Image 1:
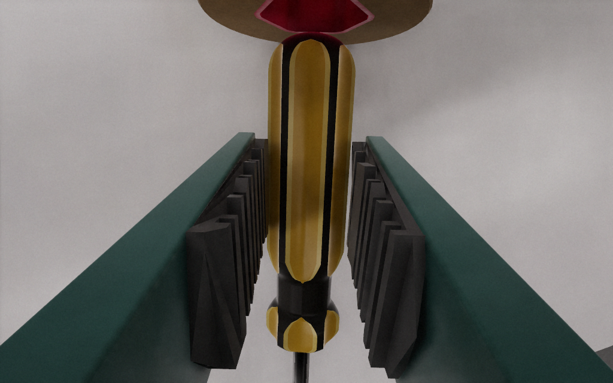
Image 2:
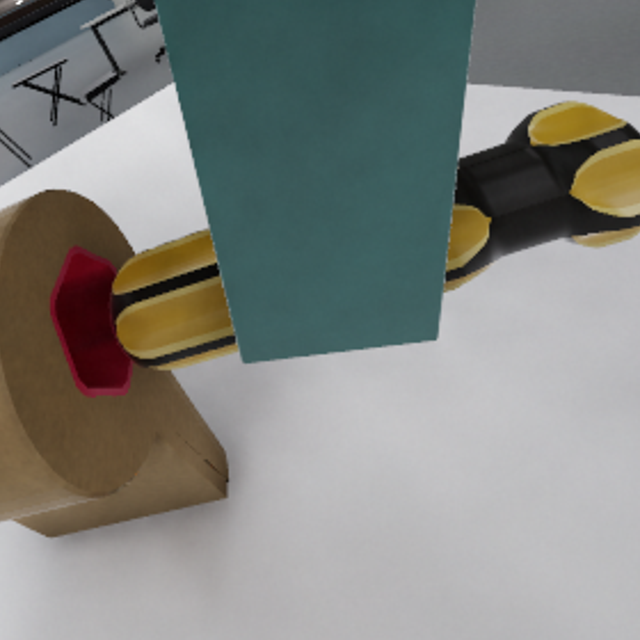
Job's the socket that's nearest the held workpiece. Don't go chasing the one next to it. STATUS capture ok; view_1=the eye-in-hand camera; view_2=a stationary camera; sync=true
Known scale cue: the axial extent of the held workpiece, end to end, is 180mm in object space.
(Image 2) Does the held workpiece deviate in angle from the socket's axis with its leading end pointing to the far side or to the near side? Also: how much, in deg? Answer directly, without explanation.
1° to the near side
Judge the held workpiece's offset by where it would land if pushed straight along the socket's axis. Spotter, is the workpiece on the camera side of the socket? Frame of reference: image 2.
No
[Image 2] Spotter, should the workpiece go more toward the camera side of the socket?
Yes
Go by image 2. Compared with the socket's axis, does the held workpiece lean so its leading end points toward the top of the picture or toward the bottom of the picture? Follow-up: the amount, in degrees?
1° up
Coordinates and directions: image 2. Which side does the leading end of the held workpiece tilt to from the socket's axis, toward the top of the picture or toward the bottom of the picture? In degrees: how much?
1° up
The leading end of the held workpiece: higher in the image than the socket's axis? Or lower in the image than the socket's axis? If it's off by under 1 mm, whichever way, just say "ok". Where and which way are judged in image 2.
Lower
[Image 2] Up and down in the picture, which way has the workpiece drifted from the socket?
Down
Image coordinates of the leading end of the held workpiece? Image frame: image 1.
(313, 34)
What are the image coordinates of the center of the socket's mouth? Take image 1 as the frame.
(313, 16)
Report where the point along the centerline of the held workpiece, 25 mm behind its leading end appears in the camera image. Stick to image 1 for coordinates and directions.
(309, 142)
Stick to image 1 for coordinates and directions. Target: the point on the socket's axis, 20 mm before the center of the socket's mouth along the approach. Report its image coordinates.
(310, 108)
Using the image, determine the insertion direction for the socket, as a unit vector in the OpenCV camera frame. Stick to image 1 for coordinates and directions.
[0.04, -0.98, -0.20]
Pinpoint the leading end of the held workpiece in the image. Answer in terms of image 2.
(120, 321)
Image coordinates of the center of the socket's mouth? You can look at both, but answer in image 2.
(99, 318)
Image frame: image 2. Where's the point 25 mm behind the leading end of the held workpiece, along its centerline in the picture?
(252, 278)
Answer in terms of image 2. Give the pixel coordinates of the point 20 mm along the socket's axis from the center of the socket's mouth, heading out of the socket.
(201, 283)
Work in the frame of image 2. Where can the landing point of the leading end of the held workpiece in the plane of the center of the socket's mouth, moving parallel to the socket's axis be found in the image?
(105, 326)
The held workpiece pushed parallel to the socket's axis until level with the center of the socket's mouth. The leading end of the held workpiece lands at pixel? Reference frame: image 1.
(313, 19)
